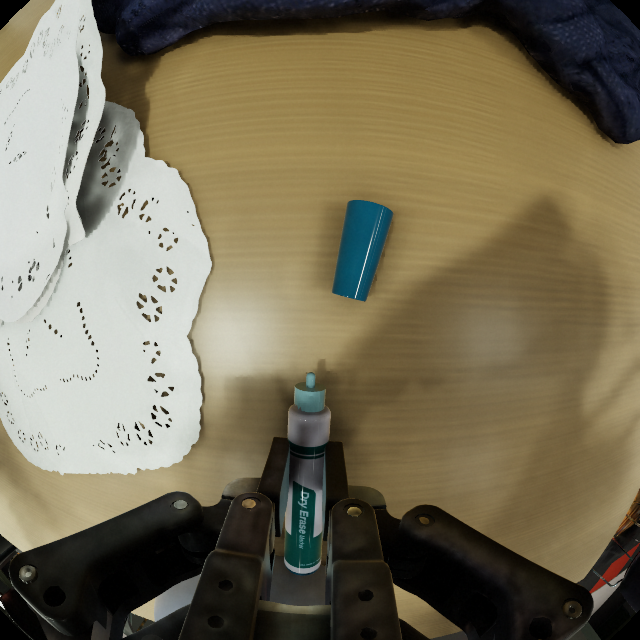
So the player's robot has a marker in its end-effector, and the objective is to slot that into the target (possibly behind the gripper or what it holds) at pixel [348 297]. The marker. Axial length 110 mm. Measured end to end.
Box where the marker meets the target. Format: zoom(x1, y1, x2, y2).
zoom(210, 240, 430, 460)
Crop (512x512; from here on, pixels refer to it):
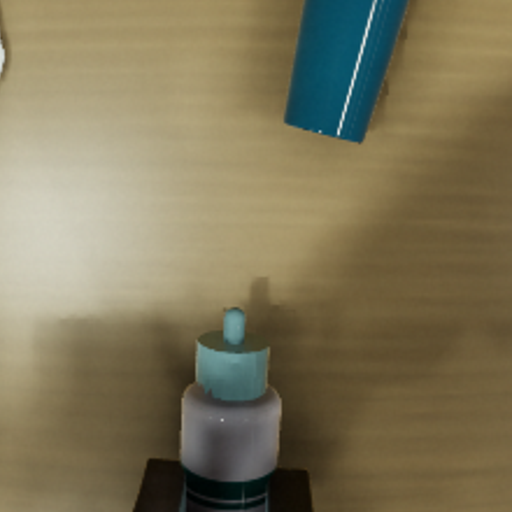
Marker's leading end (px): (235,307)
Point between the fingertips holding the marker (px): (226,511)
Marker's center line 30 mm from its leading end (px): (227,471)
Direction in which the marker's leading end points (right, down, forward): [0.06, -0.99, -0.10]
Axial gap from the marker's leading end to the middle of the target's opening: 30.0 mm
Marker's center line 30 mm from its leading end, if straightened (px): (195,465)
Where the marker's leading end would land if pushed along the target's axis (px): (281,123)

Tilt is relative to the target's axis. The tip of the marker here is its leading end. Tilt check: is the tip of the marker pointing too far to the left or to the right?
left

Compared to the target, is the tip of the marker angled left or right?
Left.

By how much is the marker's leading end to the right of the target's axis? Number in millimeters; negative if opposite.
-6.5

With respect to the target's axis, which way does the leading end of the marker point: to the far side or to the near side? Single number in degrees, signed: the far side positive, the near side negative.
0.0
